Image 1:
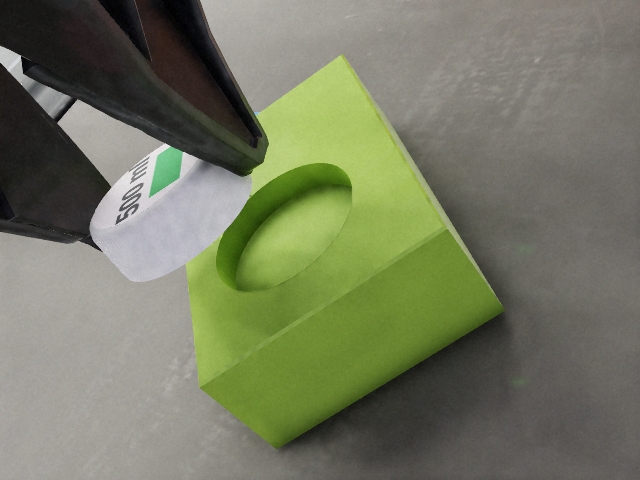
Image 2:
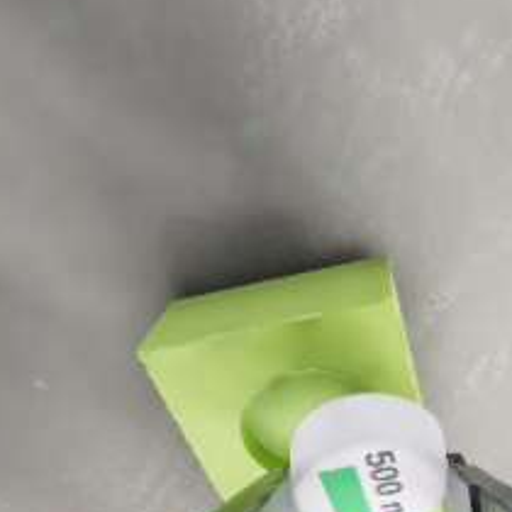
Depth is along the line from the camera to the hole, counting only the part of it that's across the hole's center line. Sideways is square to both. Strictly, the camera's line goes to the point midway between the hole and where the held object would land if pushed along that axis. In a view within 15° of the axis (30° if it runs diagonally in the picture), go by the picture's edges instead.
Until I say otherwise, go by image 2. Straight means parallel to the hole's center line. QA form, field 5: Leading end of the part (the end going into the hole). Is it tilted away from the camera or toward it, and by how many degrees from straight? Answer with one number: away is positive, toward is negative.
-8.2°
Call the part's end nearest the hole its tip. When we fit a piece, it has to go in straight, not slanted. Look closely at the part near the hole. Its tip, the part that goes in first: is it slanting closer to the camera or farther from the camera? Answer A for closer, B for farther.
A
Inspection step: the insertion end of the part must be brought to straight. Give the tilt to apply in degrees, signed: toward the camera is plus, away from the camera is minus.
-8.2°
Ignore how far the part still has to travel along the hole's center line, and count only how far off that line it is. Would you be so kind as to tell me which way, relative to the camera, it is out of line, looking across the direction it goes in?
Toward the camera
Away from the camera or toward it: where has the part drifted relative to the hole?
Toward it
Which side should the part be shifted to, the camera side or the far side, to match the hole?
The far side, 7 mm.
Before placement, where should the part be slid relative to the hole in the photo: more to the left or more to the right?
It should be slid more to the left.
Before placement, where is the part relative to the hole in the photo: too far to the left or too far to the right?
It's too far to the right.
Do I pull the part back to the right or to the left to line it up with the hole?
left
